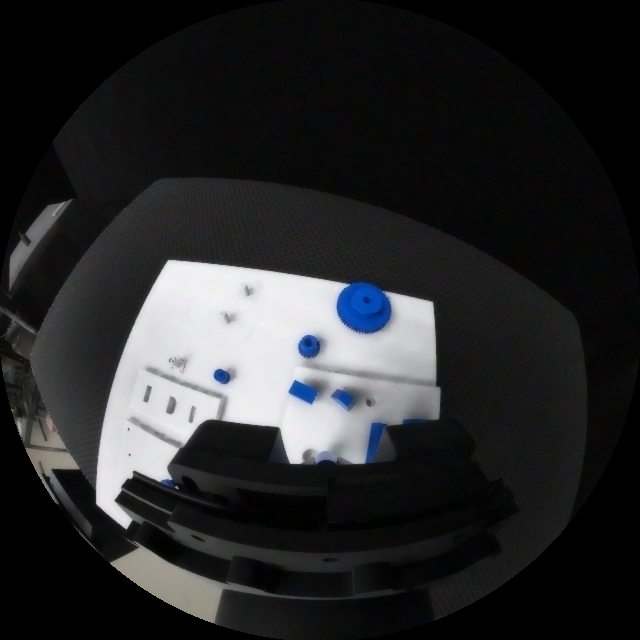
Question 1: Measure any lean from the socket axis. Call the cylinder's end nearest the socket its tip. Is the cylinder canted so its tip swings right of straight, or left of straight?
Right

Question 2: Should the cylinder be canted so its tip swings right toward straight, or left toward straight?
Left

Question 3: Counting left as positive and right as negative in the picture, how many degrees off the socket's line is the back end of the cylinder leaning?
3°

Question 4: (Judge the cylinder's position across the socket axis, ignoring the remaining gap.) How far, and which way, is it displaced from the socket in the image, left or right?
11.2 mm right

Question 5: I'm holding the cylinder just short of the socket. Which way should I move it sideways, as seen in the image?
Left.

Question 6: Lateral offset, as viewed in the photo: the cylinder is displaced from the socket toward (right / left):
Right
